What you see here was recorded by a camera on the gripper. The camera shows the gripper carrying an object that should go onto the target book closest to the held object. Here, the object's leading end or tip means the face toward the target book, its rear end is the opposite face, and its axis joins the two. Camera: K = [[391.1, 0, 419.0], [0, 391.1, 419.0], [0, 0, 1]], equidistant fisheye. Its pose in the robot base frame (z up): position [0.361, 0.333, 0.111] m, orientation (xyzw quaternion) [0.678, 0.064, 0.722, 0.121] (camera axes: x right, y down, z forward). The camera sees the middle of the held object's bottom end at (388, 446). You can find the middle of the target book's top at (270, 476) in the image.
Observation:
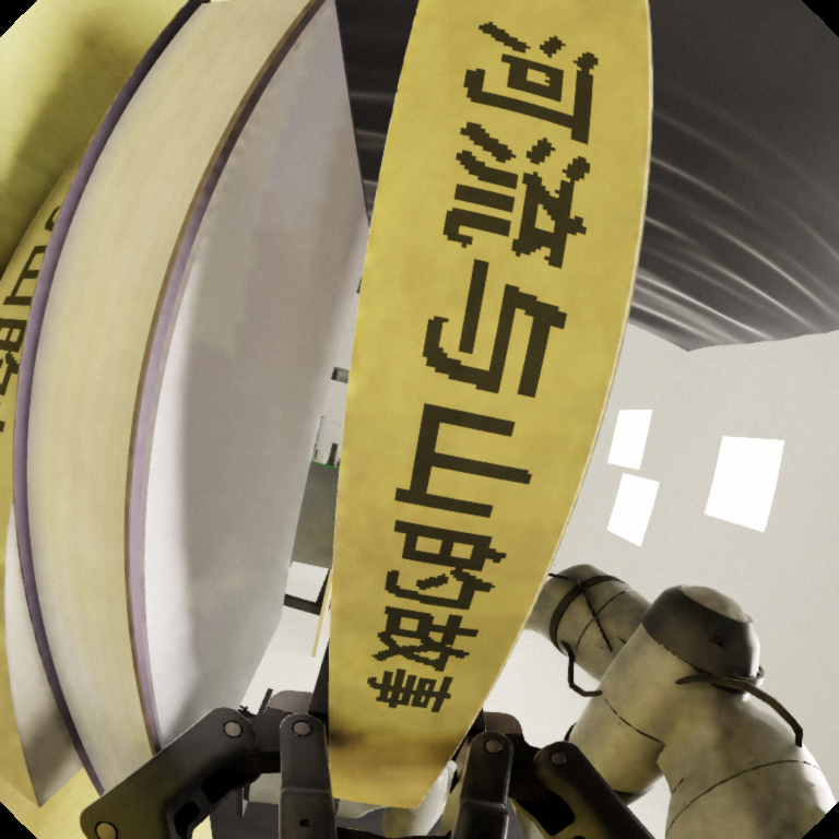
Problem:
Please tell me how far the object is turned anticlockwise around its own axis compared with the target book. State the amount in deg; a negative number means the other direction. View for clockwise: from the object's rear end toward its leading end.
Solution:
13.7
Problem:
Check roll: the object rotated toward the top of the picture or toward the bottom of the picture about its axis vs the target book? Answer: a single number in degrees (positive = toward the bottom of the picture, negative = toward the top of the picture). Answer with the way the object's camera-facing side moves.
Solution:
13.7
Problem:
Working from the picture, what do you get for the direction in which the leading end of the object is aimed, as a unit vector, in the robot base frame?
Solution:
[0.08, -0.09, -0.99]
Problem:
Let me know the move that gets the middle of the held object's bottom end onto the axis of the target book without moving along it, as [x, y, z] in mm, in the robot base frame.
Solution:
[-13.7, -19.3, 0.0]
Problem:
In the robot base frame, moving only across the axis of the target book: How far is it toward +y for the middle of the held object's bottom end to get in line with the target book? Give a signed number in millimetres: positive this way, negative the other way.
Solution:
-19
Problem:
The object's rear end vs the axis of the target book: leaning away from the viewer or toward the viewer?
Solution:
Toward
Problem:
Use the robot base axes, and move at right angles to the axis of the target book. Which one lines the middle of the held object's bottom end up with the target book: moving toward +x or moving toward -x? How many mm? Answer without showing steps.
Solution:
14 mm -x
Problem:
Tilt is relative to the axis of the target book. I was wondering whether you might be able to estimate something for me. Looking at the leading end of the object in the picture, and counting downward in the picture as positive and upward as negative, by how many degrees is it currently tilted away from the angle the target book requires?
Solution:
+4.1°
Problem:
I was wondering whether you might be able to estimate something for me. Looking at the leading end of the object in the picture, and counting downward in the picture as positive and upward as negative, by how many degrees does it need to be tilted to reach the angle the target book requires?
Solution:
-4.1°
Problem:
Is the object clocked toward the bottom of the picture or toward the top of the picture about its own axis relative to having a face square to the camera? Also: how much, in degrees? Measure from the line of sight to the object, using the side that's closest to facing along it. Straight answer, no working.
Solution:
22.6 degrees down
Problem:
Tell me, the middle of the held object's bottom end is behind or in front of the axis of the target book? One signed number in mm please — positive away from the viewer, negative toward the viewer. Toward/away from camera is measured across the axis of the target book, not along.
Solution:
9
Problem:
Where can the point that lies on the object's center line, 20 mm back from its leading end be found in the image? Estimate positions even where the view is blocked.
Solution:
(441, 456)
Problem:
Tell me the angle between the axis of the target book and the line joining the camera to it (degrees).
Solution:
75.2
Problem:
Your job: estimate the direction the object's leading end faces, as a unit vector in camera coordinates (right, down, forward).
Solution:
[-0.98, -0.17, 0.01]
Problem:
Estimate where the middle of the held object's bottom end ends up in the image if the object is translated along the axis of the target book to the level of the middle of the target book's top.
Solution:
(291, 420)
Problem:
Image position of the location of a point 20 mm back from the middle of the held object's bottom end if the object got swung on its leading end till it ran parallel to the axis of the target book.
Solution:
(439, 460)
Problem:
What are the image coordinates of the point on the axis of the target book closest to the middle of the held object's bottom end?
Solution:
(374, 505)
